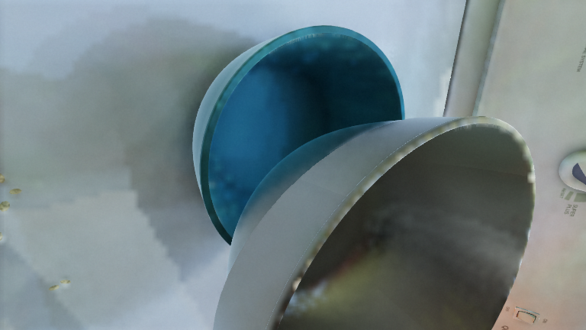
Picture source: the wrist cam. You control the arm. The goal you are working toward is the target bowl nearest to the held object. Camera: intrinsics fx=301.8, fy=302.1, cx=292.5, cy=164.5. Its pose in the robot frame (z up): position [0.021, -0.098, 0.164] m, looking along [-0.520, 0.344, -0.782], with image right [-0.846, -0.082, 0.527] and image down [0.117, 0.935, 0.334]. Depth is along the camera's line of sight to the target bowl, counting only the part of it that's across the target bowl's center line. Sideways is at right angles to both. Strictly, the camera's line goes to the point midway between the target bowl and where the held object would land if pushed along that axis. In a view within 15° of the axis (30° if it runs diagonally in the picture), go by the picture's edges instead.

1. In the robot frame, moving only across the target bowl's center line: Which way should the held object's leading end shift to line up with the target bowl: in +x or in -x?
-x
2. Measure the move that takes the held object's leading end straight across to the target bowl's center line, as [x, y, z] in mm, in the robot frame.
[-12.6, -25.0, 0.0]
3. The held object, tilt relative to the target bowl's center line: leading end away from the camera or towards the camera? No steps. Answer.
away
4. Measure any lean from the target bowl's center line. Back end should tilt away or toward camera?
away
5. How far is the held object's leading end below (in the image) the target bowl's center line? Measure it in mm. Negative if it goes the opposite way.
27.6
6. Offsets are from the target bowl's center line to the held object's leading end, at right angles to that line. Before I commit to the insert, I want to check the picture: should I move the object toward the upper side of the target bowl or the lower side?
Move it toward the upper side in the picture.
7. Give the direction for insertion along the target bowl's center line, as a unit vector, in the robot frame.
[0.00, 0.00, -1.00]
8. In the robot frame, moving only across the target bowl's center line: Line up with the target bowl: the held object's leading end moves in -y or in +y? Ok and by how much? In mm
-y, 25.0 mm
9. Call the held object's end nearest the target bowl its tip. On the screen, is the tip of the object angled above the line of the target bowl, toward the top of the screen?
No
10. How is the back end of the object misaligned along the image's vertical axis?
Tilted up
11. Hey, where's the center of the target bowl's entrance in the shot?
(322, 158)
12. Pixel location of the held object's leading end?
(313, 223)
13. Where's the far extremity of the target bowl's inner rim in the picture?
(376, 201)
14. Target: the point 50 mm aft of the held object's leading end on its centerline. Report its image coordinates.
(402, 291)
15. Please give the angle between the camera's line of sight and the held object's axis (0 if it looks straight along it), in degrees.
46°
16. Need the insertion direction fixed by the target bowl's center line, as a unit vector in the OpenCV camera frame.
[-0.53, -0.33, 0.78]
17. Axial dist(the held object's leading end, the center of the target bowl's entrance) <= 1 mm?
no
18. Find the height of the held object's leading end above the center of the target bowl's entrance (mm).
14.6 mm
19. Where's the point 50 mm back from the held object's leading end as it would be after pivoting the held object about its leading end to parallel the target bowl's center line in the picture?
(401, 298)
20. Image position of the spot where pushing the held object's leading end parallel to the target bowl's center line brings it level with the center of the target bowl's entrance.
(295, 209)
